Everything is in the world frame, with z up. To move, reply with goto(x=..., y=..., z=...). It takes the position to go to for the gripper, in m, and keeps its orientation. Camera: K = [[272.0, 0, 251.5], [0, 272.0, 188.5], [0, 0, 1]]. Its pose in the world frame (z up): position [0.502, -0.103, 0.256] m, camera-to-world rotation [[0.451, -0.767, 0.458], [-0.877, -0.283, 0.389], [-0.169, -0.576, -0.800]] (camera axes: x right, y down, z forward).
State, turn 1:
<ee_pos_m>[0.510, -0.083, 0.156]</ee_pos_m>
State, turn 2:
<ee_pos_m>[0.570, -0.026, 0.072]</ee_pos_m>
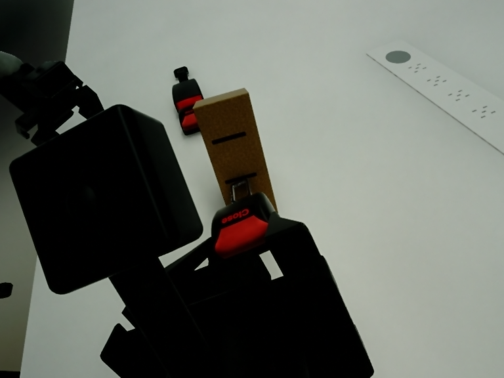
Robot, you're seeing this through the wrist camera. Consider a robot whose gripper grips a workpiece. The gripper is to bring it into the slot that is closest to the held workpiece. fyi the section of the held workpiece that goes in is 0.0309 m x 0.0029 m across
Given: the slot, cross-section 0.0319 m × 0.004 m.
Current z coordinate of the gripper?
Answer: 0.072 m

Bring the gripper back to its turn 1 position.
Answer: goto(x=0.510, y=-0.083, z=0.156)

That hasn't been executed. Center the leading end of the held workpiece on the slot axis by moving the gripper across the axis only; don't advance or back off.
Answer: goto(x=0.572, y=-0.027, z=0.073)
